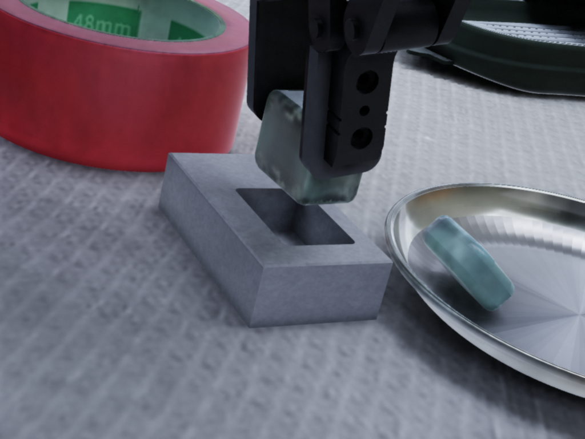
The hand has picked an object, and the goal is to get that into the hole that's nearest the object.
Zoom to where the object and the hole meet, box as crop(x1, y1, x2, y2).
crop(230, 110, 450, 330)
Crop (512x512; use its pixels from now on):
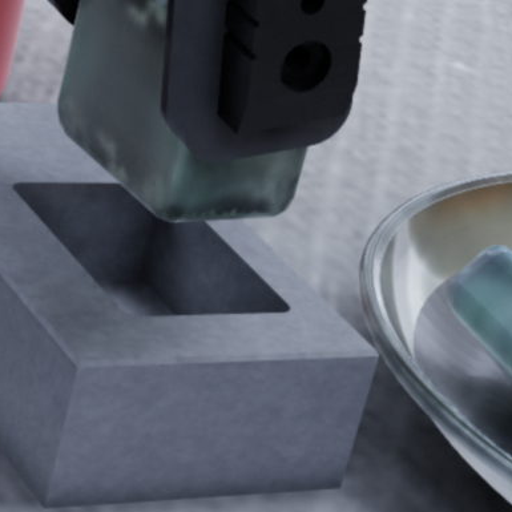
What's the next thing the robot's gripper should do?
Twist the object 5° clockwise, as seen from its back end. Then slide it straight in.
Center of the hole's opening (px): (148, 245)
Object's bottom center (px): (166, 174)
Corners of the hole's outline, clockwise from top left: (7, 182), (166, 183), (295, 312), (127, 316)
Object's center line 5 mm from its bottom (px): (175, 139)
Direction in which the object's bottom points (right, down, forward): [-0.22, 0.88, 0.42]
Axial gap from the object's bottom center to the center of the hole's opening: 10.3 mm
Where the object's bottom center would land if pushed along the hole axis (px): (148, 247)
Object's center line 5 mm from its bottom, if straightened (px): (175, 139)
